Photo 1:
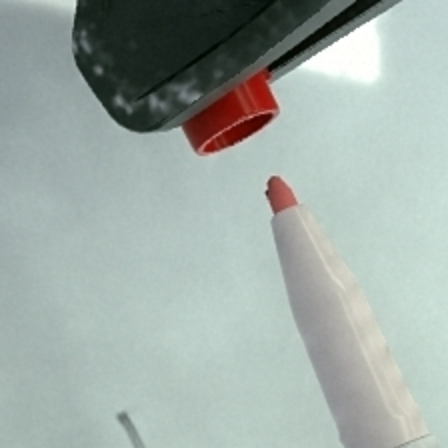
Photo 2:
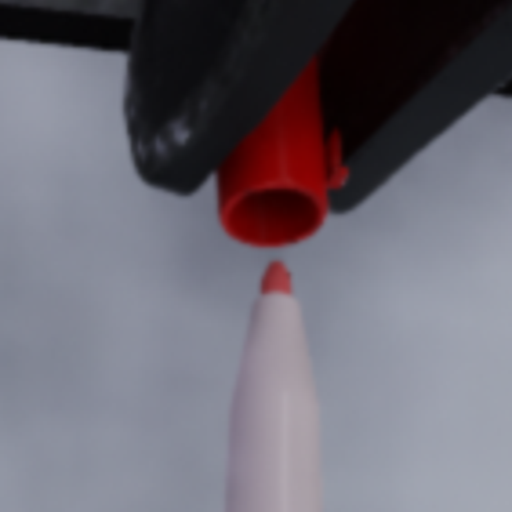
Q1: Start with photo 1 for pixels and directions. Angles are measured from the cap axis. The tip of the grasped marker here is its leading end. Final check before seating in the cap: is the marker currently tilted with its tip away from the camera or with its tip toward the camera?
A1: It is tilted with its tip 2.7° away from the camera.
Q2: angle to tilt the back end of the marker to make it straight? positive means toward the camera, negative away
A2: -2.7°
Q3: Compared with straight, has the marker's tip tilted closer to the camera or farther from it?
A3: Farther from the camera.
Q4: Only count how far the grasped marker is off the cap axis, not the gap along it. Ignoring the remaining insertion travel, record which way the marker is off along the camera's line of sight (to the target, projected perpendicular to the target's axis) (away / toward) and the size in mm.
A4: Toward, 2.0 mm
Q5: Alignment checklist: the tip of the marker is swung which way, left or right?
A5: right
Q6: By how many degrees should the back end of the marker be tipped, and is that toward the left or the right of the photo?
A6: 3.7°, toward the right.
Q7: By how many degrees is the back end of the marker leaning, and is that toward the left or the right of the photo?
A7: 3.7°, toward the left.
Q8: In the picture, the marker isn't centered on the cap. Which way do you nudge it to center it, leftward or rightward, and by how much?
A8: Leftward, 1.1 mm
